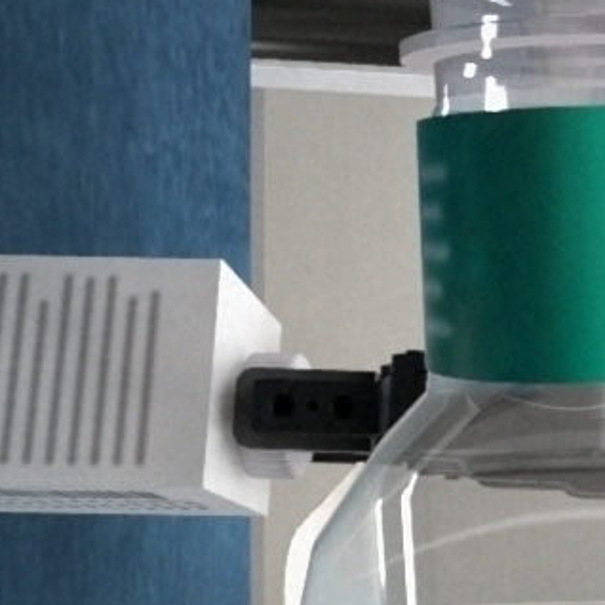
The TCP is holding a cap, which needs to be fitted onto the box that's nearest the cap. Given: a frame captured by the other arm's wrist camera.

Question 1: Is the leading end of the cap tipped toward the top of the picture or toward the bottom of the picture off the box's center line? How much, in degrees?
0°

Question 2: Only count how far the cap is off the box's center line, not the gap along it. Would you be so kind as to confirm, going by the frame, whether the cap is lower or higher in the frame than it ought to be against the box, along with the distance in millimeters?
Lower, 5.1 mm

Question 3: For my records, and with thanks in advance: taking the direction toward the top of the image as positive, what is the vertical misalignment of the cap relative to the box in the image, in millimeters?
-5.1 mm

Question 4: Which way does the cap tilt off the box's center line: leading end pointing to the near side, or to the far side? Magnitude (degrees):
Far side, 1°
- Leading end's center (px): (254, 415)
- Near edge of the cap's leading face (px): (234, 415)
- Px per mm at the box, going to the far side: 1.0
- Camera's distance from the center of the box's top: 34.2 cm
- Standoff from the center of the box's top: 2.6 mm
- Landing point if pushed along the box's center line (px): (245, 414)
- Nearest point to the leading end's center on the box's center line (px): (255, 397)
